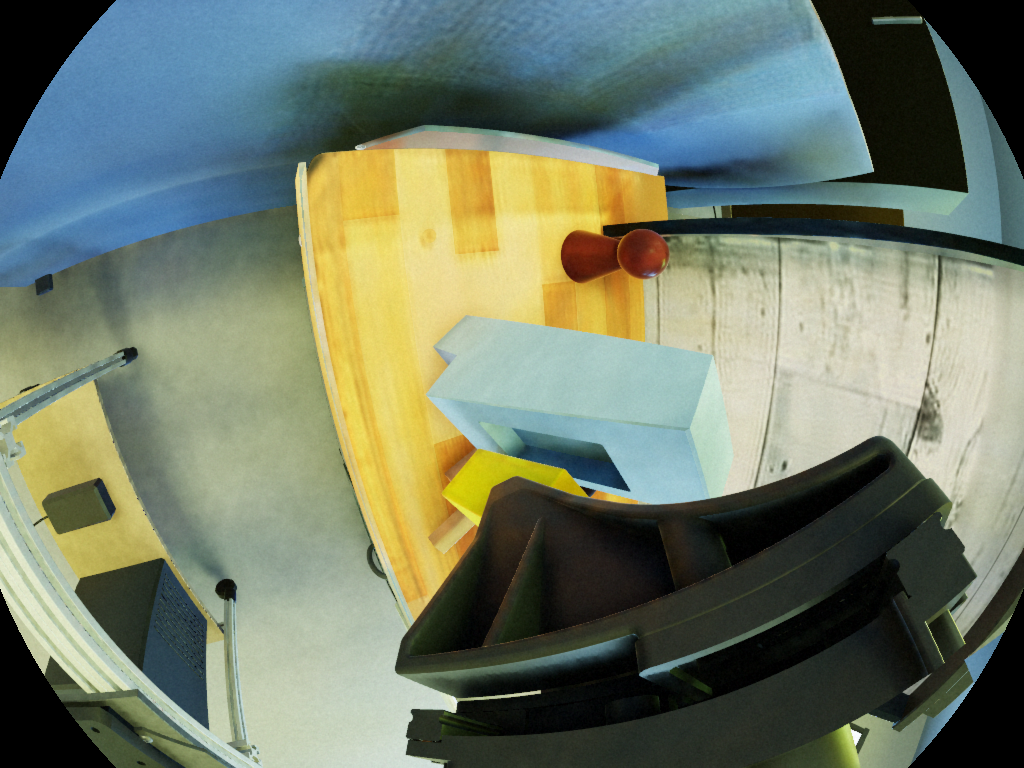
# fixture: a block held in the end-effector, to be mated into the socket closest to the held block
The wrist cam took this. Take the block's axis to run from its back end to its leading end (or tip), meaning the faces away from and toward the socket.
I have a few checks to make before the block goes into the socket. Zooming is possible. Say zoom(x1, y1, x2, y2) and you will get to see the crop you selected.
zoom(410, 320, 700, 610)
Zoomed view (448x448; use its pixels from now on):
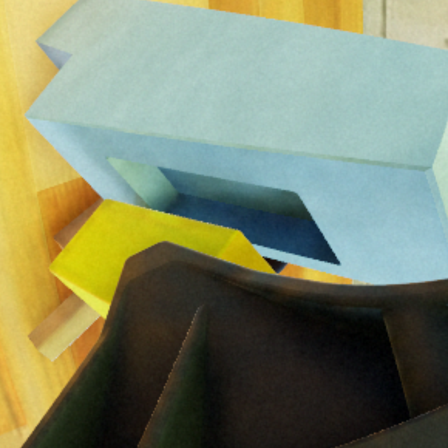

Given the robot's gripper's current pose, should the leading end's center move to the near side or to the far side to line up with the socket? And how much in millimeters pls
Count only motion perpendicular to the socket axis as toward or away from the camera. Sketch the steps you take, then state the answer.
Leading end at (193, 244), socket at (215, 209)
Gap along the axis ≈ 7.4 mm
Pushed straight in, it lands at (207, 221)
Its miss has a component of 15.0 px to the far side
Scale that way ≈ 1.25 px/mm
Offset = 15.0 / 1.25 = 12.0 mm
Answer: 12.0 mm to the near side

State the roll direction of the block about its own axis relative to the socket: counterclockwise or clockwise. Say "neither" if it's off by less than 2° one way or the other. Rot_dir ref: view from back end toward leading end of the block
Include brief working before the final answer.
Across its leading end, its midline runs from (162, 210) to (222, 274)
Matched to the socket, that would run from (168, 211) to (216, 272)
So it's rolled about 10° counterclockwise
Answer: counterclockwise

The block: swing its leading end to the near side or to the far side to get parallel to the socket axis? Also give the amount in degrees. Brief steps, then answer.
If it were straight, the block would be seen about 74° from end-on
It's seen about 75° from end-on
Its back end leans 75 - 74 = 1° to the far side, so its leading end points to the near side
Answer: 1° to the far side

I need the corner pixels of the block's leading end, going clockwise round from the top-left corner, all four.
(105, 196), (240, 228), (300, 299), (162, 254)

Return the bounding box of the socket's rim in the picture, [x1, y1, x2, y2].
[103, 155, 342, 266]

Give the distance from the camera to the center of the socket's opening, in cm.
14.9 cm
